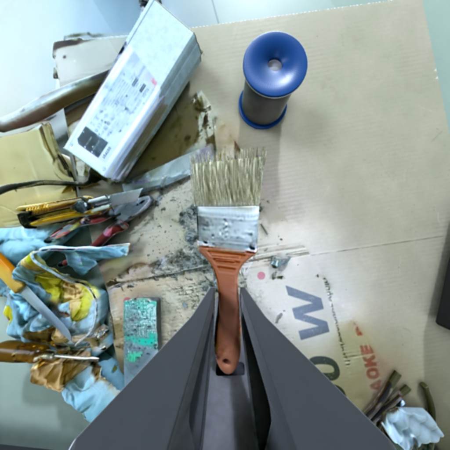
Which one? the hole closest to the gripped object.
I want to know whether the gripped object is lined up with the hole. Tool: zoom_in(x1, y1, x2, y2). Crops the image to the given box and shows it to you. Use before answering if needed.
zoom_in(170, 280, 320, 430)
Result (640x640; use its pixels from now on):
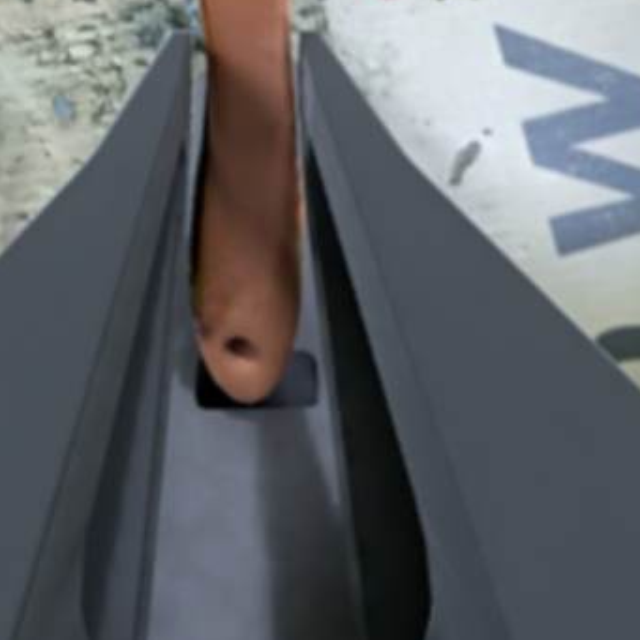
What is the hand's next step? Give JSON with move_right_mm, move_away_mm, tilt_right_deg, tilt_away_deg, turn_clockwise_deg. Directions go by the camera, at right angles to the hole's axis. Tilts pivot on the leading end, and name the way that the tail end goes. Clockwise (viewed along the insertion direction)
{"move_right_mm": 2.0, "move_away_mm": 5.2, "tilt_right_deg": -1, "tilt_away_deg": 10, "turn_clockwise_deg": -13}
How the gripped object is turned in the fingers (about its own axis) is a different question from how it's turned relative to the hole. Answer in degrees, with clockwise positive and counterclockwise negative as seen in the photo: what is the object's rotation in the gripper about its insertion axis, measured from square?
+12°
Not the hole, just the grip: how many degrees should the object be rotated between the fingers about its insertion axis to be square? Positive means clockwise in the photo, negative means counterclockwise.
-12°
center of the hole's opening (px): [257, 378]
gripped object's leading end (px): [246, 383]
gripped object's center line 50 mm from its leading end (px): [243, 138]
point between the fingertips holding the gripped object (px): [245, 59]
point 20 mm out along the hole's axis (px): [255, 273]
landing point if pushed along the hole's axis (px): [246, 407]
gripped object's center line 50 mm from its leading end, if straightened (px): [240, 105]
